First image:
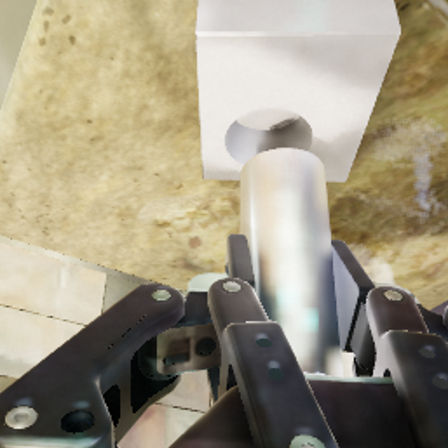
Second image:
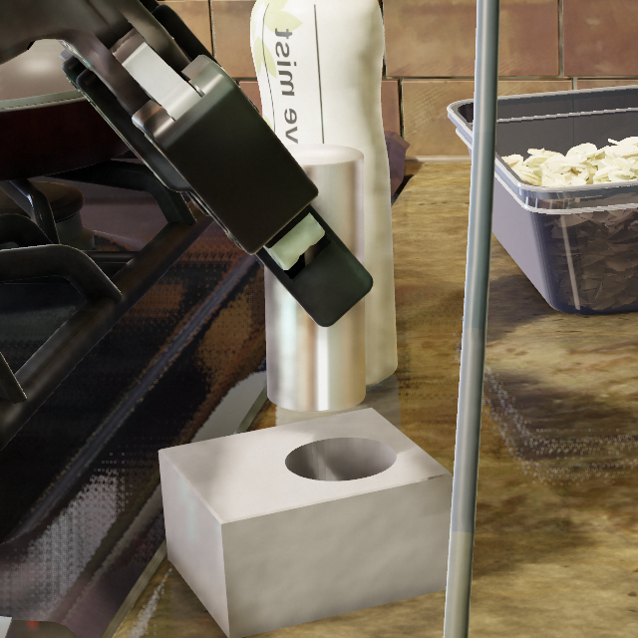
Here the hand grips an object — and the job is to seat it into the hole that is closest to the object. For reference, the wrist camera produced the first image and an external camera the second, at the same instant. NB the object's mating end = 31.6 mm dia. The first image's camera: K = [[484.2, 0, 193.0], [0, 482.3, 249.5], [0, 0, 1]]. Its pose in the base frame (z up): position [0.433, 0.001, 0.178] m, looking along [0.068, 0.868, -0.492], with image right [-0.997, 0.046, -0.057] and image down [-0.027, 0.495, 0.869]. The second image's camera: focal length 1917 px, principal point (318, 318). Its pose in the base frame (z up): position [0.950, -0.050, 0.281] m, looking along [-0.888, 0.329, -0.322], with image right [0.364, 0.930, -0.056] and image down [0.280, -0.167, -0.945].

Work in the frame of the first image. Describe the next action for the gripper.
Swing the object's back end 4° to the near side, pivoting on its leading end. Move the object 4.9 mm left and 5.0 mm to the far side. Then slide it straight in.
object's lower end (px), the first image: (281, 173)
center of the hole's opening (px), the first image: (268, 140)
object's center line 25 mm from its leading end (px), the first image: (284, 231)
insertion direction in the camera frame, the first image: [0.06, -0.87, 0.49]
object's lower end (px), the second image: (316, 396)
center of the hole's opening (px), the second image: (340, 458)
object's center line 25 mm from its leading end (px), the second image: (316, 321)
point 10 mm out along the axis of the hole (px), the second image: (339, 429)
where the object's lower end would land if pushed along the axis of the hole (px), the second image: (320, 457)
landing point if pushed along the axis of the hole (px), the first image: (280, 131)
